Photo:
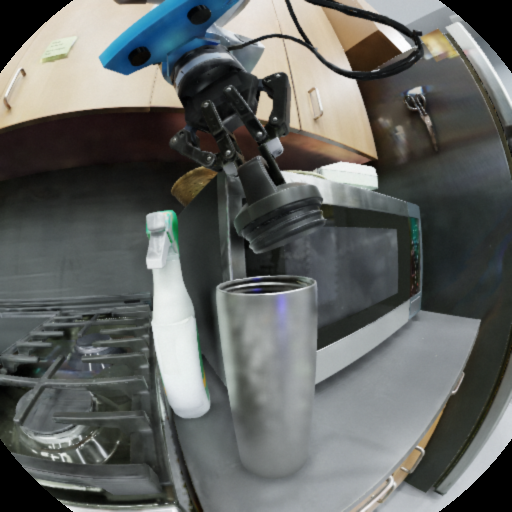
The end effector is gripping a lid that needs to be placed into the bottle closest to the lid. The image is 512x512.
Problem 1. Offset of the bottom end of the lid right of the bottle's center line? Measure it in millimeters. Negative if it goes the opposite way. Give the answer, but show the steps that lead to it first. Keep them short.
Leading end at (290, 240), bottle at (266, 283)
Gap along the axis ≈ 31.0 mm
Pushed straight in, it lands at (292, 278)
Its miss has a component of 26.6 px right
Scale that way ≈ 1.29 px/mm
Offset = 26.6 / 1.29 = 20.6 mm
Answer: +20.6
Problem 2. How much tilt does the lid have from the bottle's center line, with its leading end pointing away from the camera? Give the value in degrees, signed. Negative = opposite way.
-4
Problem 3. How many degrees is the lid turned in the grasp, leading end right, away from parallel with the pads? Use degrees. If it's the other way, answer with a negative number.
-1
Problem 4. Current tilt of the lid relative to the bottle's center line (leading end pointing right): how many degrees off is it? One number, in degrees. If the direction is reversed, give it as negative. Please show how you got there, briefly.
Leading end at (290, 240)
50 mm back along its center line: (267, 185)
If it were straight, that would be at (286, 179)
The difference has a component of 19.4 px left
At about 1.2 px/mm, that's 19.4 / 1.2 = 16.2 mm
Its back end leans asin(16.2 / 50) = 19° that way, so its leading end points right
Answer: +19
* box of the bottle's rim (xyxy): [218, 276, 314, 293]
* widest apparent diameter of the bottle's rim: 95 px
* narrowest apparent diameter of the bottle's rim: 17 px
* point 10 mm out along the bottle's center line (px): (265, 269)
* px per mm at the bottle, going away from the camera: 0.2
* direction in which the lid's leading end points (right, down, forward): [0.37, 0.93, -0.06]
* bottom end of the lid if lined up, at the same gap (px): (263, 241)
